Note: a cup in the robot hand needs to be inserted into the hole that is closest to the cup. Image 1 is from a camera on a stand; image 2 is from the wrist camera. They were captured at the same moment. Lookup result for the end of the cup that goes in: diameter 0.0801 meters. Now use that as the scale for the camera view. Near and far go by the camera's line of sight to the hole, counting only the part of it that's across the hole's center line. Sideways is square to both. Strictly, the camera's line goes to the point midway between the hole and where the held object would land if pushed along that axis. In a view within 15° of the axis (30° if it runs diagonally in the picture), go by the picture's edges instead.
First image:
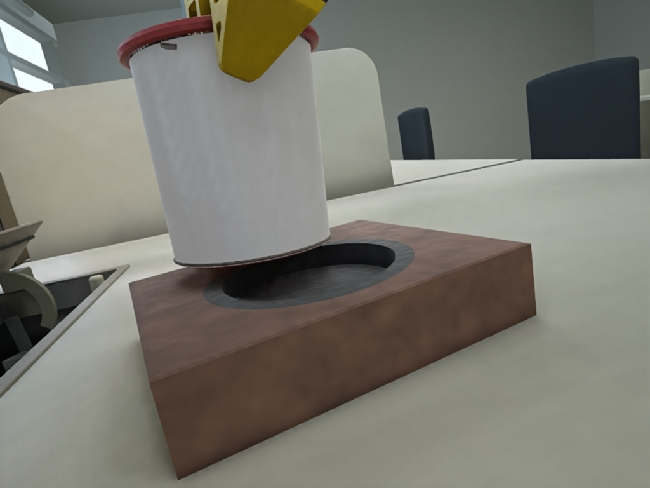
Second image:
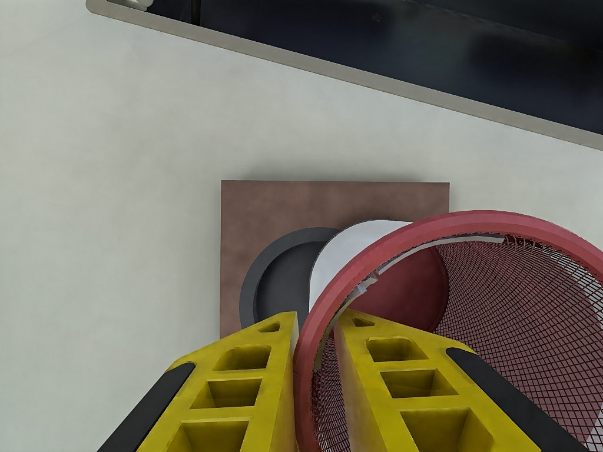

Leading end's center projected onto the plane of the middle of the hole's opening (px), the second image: [375, 285]
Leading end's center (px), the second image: [378, 288]
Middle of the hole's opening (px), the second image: [319, 308]
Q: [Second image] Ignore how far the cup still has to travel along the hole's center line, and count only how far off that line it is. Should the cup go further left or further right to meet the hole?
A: left
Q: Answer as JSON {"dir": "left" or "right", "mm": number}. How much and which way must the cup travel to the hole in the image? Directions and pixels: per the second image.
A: {"dir": "left", "mm": 35.7}
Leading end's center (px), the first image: [255, 248]
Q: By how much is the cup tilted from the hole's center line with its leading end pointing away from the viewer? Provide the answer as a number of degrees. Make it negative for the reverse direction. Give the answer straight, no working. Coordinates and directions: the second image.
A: -3
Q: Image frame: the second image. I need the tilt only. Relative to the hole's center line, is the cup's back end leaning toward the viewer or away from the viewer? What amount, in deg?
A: 3° away
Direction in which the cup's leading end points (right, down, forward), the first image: [0.13, 0.97, 0.18]
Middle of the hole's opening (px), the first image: [308, 267]
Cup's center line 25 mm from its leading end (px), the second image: [391, 303]
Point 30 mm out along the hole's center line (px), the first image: [296, 204]
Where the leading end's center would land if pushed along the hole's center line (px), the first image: [258, 264]
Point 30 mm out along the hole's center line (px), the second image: [322, 325]
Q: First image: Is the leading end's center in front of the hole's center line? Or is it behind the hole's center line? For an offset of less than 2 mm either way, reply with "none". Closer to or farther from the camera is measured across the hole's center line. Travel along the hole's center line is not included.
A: Behind
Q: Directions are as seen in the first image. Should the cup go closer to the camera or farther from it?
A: Closer
